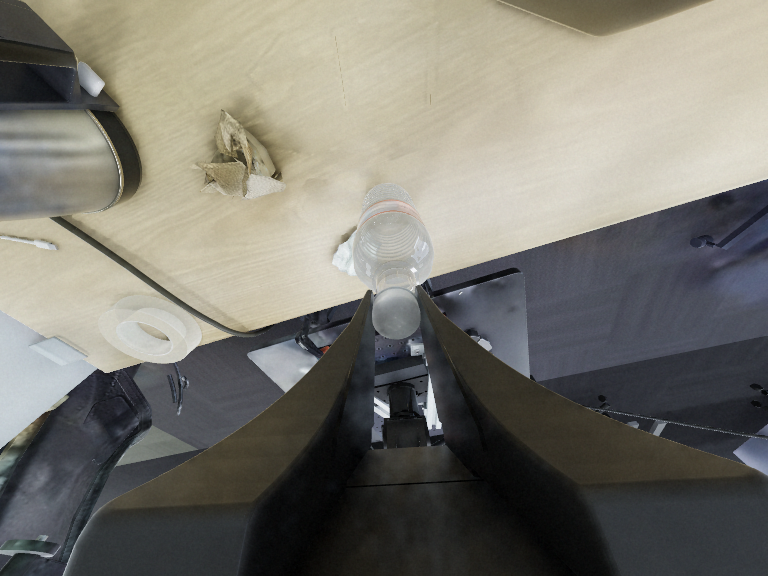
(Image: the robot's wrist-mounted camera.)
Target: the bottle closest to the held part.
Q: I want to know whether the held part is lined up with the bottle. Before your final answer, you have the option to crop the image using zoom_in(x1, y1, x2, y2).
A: zoom_in(360, 260, 460, 360)
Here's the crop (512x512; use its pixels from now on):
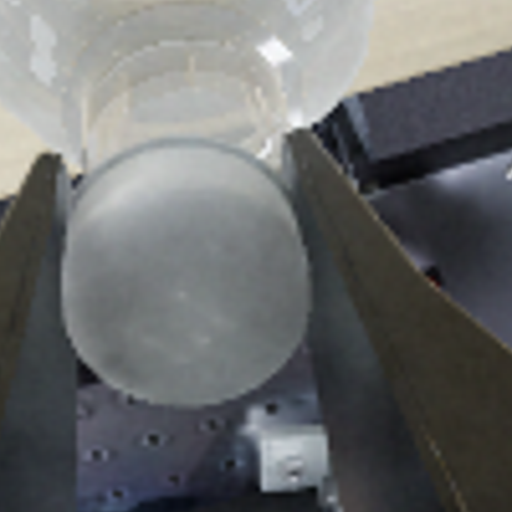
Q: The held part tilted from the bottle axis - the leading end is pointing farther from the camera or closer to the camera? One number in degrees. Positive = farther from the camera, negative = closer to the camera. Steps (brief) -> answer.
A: If it were straight, the held part would be seen about 40° from end-on
It's seen about 25° from end-on
Its tail end leans 40 - 25 = 15° closer to the camera, so its leading end points farther from the camera
=> 15
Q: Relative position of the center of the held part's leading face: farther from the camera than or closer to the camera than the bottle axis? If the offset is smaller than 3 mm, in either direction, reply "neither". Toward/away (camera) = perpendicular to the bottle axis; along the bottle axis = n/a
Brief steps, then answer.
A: Leading end at (182, 252), bottle at (189, 164)
Gap along the axis ≈ 8.9 mm
Pushed straight on, it lands at (177, 205)
Its miss has a component of 39.0 px farther from the camera
Scale that way ≈ 6.79 px/mm
Offset = 39.0 / 6.79 = 5.7 mm
=> Farther
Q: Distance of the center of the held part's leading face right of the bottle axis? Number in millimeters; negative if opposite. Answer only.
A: -1.9
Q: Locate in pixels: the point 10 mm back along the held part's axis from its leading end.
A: (185, 292)
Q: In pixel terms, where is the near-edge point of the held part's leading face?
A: (169, 133)
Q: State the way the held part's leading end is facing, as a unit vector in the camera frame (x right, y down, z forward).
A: [0.01, -0.34, 0.94]
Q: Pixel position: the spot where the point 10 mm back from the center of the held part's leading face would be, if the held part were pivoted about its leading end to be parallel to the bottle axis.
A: (188, 311)
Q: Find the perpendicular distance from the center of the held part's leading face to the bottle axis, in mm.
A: 6.1 mm
